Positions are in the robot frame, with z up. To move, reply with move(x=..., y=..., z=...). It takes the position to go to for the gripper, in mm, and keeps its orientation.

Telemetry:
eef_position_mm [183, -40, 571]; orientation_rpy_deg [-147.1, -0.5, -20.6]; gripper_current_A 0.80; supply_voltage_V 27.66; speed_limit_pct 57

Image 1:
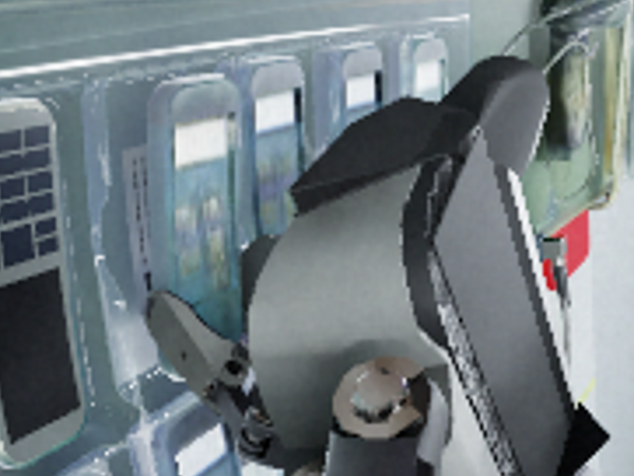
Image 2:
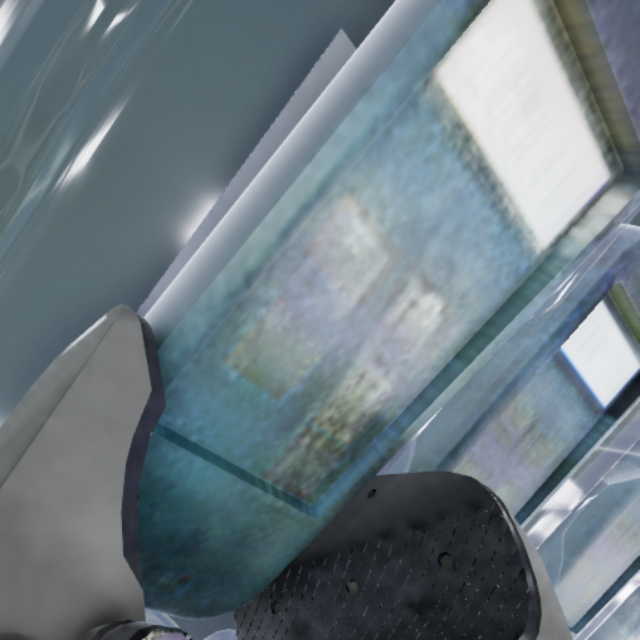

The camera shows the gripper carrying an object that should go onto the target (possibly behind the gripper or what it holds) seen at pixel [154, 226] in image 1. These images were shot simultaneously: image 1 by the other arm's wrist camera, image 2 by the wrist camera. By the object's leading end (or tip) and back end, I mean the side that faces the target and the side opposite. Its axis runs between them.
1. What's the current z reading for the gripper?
571

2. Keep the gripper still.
move(x=183, y=-40, z=571)
